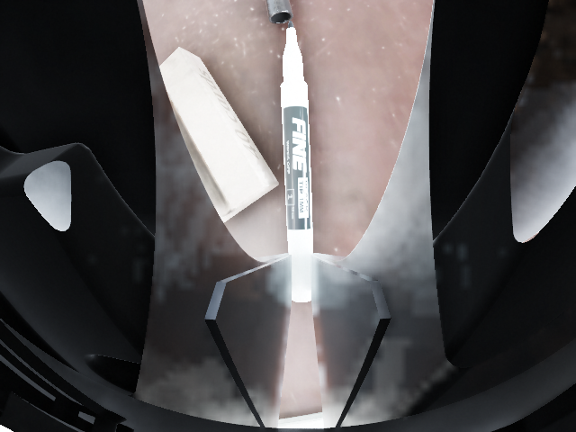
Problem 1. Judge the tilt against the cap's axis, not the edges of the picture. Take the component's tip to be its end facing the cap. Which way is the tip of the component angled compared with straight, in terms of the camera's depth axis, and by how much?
Away from the camera, 4.3°
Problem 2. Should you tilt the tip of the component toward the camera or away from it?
toward
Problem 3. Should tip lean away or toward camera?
toward
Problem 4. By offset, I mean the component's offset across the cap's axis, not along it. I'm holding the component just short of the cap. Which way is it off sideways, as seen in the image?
Right.
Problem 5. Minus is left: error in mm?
4 mm
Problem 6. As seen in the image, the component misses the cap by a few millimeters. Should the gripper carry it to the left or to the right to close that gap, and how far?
To the left, 4 mm
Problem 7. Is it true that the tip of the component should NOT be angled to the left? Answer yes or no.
no
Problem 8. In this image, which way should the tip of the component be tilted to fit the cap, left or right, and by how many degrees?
Left, 7.4 degrees
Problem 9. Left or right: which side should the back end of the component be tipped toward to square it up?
Right
